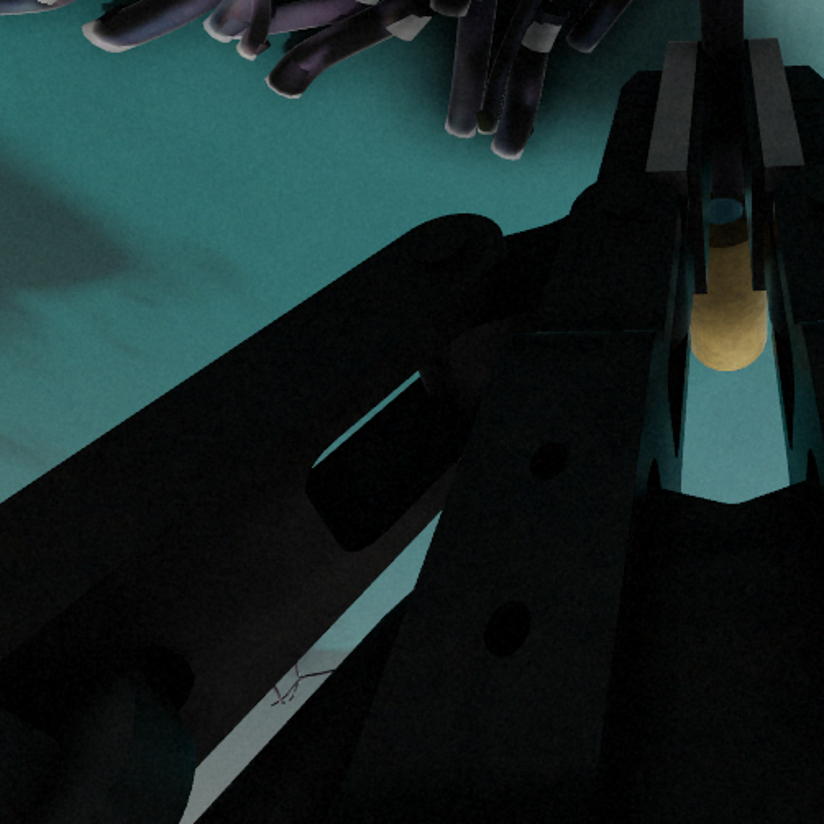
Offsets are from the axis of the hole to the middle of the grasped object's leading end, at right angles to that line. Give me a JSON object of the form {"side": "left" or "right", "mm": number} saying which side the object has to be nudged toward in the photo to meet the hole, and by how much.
{"side": "left", "mm": 1.6}

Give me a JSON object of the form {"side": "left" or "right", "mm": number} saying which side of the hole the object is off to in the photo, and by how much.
{"side": "right", "mm": 1.6}

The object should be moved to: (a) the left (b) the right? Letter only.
a

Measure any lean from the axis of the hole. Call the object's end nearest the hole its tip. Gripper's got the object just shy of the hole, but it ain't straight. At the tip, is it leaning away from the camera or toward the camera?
Away

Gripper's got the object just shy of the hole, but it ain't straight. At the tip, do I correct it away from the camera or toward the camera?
Toward

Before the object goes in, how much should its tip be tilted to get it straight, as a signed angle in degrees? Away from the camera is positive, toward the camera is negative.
-3.2°

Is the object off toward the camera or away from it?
away

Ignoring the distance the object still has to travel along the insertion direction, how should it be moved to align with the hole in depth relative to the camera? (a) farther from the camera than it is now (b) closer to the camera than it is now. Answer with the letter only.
b
